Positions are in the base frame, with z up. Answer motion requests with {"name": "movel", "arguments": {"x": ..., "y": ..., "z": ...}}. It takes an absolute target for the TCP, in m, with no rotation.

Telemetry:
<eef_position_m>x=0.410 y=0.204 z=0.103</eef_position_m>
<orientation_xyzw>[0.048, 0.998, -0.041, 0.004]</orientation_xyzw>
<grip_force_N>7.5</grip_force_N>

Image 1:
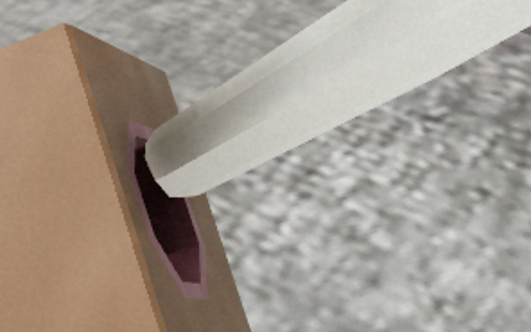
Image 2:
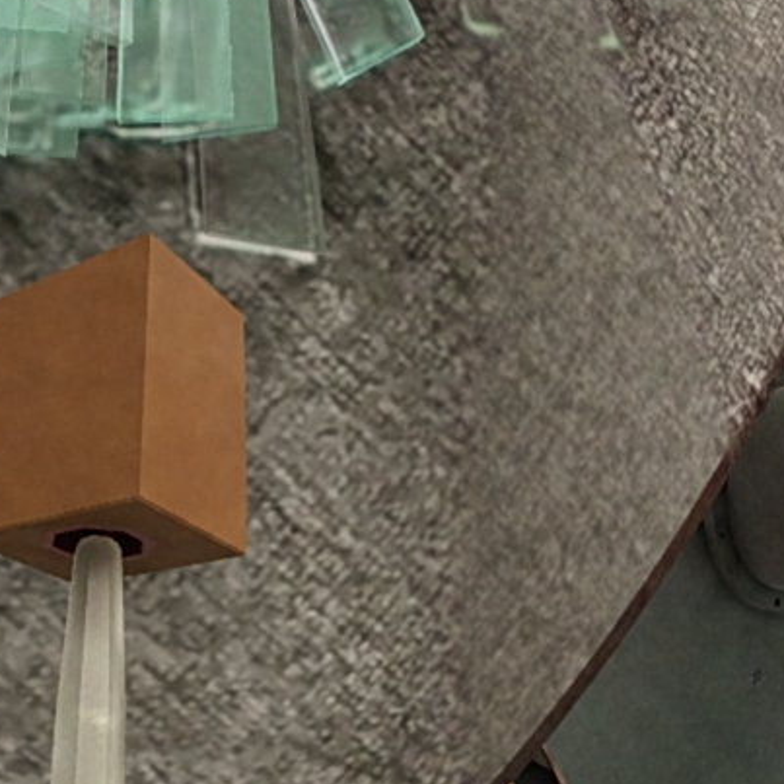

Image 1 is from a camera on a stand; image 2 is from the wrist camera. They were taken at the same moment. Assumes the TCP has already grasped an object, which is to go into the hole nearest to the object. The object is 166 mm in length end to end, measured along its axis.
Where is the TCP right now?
x=0.410 y=0.204 z=0.103
